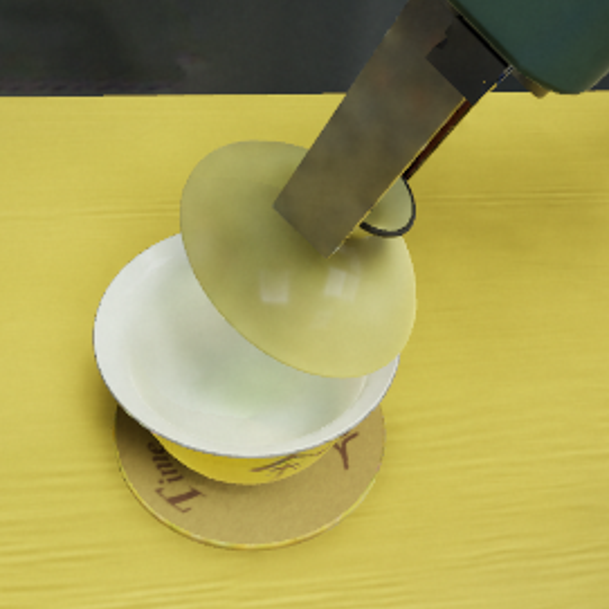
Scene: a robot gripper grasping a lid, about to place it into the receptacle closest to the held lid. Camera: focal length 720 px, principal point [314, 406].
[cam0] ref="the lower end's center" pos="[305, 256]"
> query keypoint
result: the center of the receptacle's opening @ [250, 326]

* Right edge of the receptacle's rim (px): [395, 337]
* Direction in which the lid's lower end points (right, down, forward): [-0.52, 0.39, 0.76]
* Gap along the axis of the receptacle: 23 mm
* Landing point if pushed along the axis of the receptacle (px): [299, 313]

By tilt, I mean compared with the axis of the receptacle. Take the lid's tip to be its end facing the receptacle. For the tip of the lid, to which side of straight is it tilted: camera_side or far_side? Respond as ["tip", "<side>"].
["tip", "far_side"]

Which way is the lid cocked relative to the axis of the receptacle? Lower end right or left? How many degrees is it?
27° left

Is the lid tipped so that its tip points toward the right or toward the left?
Its tip points toward the left.

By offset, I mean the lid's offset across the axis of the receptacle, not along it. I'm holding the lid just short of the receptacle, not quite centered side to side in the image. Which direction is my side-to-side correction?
Leftward.

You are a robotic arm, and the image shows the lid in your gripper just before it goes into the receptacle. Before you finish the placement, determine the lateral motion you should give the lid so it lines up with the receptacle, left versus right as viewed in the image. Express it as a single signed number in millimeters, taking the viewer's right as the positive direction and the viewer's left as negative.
-14 mm

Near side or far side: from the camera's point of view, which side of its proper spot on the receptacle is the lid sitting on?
Far side

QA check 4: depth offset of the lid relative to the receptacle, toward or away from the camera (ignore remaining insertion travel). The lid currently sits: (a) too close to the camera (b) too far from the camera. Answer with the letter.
b
